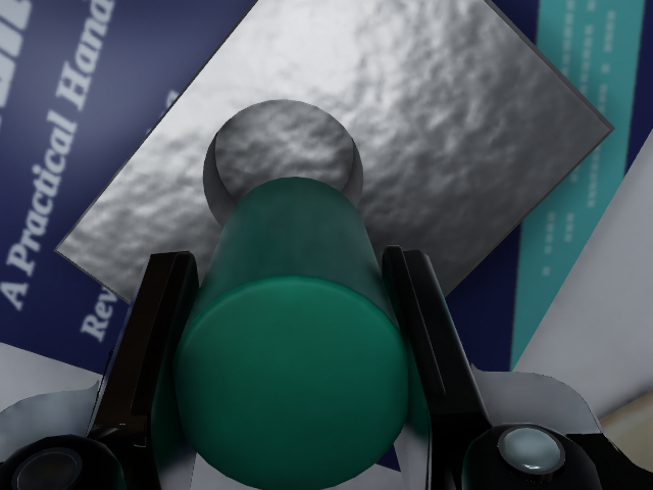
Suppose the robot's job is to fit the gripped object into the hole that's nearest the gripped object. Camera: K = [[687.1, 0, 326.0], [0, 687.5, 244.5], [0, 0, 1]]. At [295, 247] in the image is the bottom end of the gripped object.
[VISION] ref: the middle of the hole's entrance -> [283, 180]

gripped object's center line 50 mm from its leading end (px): [292, 356]
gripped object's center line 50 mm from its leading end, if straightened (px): [297, 373]
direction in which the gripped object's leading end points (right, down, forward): [-0.04, -0.29, 0.96]
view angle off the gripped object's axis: 17 deg
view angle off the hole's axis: 15 deg
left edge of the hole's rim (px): [202, 179]

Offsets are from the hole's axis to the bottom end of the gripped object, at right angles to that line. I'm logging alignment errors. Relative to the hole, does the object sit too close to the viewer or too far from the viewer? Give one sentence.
It sits too far from the viewer.

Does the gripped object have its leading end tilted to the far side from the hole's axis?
yes

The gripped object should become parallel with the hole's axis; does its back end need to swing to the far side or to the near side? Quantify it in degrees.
far side, 3 deg

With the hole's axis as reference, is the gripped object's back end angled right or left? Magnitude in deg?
left, 1 deg

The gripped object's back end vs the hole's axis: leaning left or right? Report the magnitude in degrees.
left, 1 deg

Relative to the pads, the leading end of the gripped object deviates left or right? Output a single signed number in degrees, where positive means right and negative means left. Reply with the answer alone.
1
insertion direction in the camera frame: [-0.05, -0.34, 0.94]
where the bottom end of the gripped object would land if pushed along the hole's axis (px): [294, 245]
